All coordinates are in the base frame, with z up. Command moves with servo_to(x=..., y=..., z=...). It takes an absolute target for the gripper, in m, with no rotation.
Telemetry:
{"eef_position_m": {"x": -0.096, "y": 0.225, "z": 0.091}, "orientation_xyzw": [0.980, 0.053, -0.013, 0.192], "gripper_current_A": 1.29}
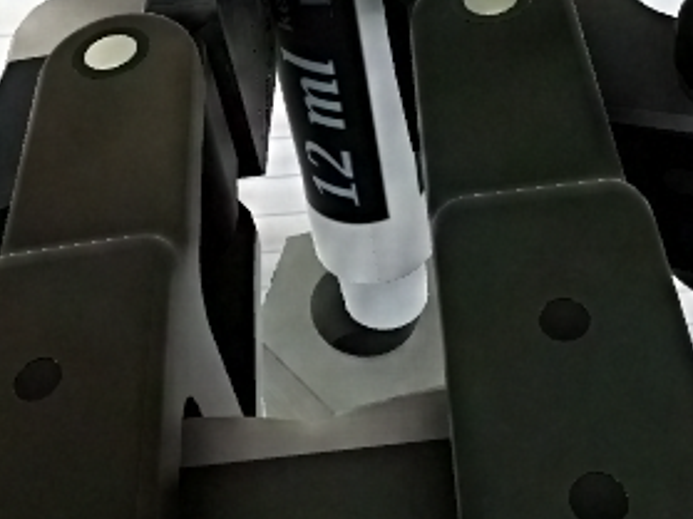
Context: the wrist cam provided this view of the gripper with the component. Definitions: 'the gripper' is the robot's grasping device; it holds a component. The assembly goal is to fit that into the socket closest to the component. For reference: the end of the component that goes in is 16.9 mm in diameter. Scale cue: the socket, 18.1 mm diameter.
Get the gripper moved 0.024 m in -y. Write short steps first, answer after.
Now at {"x": -0.096, "y": 0.225, "z": 0.091}
Move by {"x": 0.000, "y": -0.024, "z": 0.000}
x: -0.096 + 0.000 = -0.096
y: 0.225 - 0.024 = 0.201
z: 0.091 + 0.000 = 0.091
So: servo_to(x=-0.096, y=0.201, z=0.091)
